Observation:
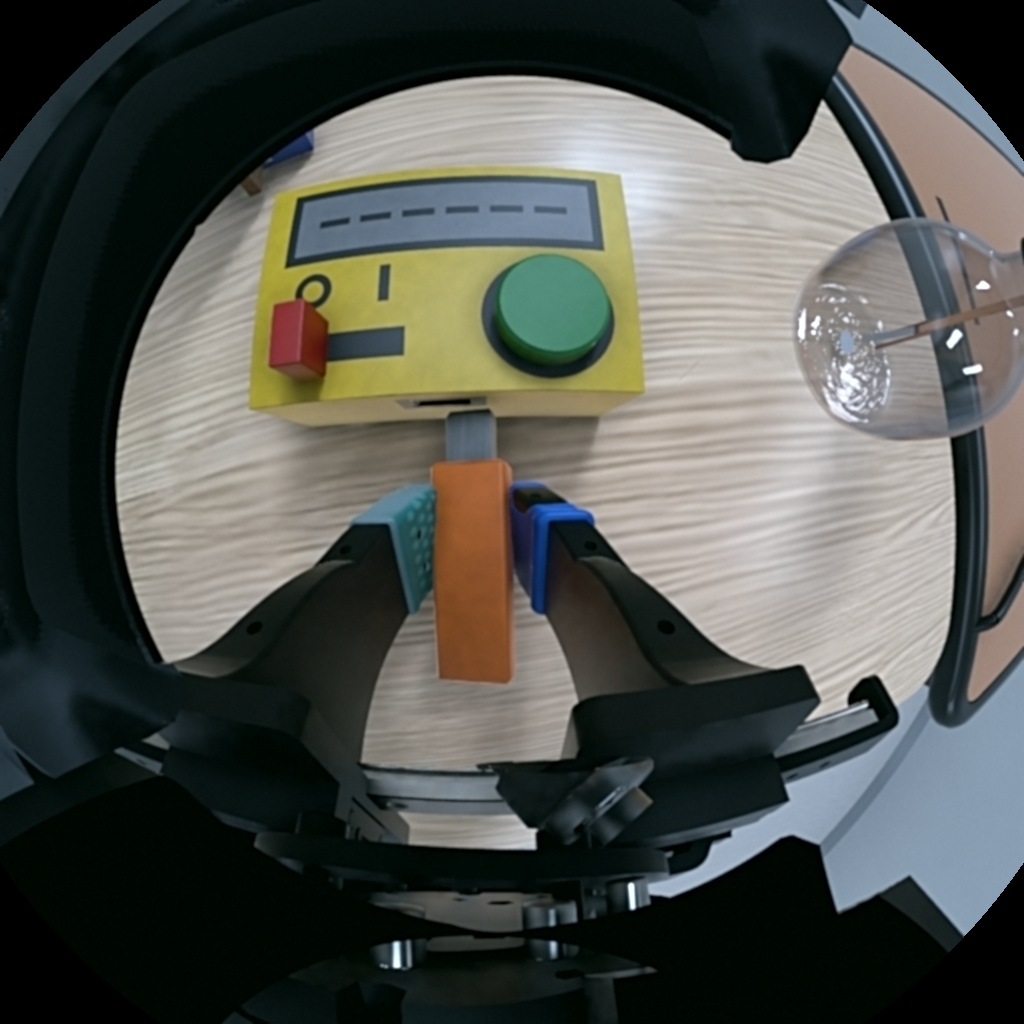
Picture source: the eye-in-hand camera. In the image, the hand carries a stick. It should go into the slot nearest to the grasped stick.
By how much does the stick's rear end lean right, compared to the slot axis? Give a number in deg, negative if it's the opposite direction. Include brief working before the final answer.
Leading end at (471, 411)
50 mm back along its center line: (474, 599)
If it were straight, that would be at (476, 594)
The difference has a component of 3.6 px left
At about 3.71 px/mm, that's 3.6 / 3.71 = 1.0 mm
Its rear end leans asin(1.0 / 50) = 1° that way, so its leading end points right
=> -1
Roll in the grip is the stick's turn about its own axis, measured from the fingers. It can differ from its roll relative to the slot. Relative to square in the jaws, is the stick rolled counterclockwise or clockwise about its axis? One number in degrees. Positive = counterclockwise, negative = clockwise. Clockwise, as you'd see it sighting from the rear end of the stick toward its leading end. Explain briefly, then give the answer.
Across its leading end, its midline runs from (449, 413) to (493, 409)
Square in the fingers, that would run from (448, 412) to (494, 411)
So it's rolled about 12° counterclockwise
=> 12
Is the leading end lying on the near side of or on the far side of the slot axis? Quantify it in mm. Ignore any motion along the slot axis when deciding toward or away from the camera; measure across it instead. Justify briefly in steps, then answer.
Leading end at (471, 411), slot at (442, 402)
Gap along the axis ≈ 3.0 mm
Pushed straight in, it lands at (470, 400)
Its miss has a component of 1.3 px to the near side
Scale that way ≈ 0.64 px/mm
Offset = 1.3 / 0.64 = 2.0 mm
=> 2.0 mm to the near side
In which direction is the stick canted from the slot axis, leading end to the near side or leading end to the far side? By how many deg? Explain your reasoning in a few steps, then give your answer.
If it were straight, the stick would be seen about 81° from end-on
It's seen about 74° from end-on
Its rear end leans 81 - 74 = 7° to the near side, so its leading end points to the far side
=> 7° to the far side
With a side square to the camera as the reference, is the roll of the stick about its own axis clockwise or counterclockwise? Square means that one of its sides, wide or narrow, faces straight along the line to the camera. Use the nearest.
Counterclockwise
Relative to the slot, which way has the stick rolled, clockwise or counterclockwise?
Counterclockwise
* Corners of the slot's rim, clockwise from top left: (413, 401), (468, 399), (470, 404), (418, 406)
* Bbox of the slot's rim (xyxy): [413, 399, 470, 406]
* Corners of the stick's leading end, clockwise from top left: (445, 411), (491, 406), (496, 412), (452, 416)
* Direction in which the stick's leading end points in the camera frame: [-0.02, -1.00, 0.04]
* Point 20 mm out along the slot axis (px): (444, 475)
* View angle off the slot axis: 80°
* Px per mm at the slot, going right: 3.7
